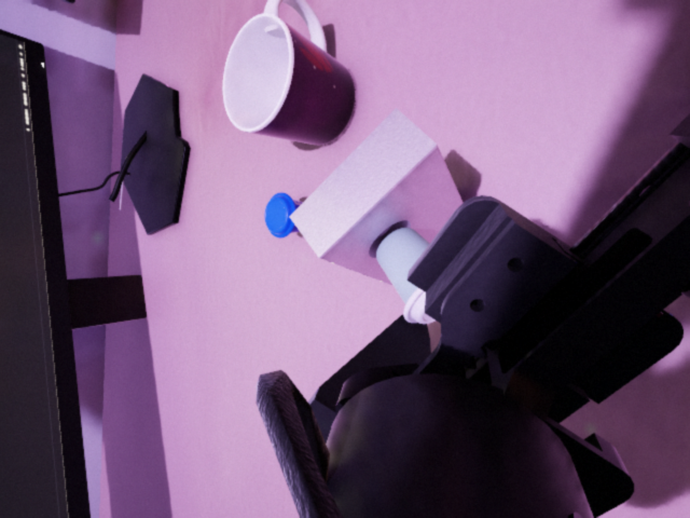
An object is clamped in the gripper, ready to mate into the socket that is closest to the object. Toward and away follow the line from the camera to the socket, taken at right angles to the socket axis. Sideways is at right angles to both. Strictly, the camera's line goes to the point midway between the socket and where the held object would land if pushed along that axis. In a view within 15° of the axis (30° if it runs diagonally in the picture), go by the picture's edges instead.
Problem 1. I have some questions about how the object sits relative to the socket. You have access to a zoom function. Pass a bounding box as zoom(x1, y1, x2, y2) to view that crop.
zoom(330, 200, 440, 310)
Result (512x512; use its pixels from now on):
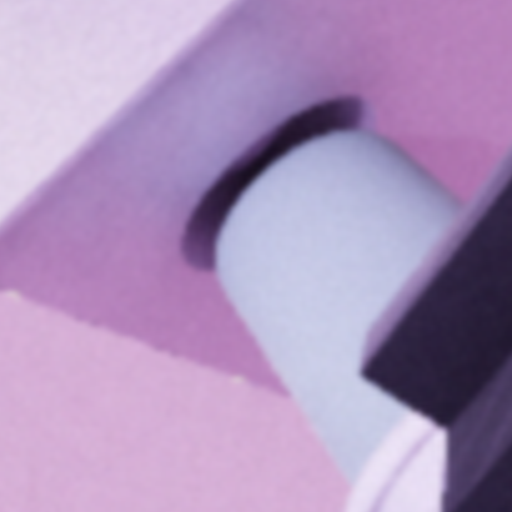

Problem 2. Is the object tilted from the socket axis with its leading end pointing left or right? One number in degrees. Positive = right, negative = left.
0

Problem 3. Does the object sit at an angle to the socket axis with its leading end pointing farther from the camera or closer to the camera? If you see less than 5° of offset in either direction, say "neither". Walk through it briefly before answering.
If it were straight, the object would be seen about 68° from end-on
It's seen about 59° from end-on
Its rear end leans 68 - 59 = 9° closer to the camera, so its leading end points farther from the camera
So: Farther

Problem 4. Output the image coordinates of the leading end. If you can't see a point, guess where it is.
[301, 208]

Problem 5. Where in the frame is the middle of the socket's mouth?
[280, 186]

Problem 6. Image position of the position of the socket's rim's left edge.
[188, 265]

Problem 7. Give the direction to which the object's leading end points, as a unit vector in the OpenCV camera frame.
[-0.49, -0.67, 0.56]

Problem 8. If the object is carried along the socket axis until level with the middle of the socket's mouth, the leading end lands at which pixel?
[281, 184]

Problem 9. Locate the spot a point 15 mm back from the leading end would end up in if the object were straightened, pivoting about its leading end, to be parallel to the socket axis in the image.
[386, 305]
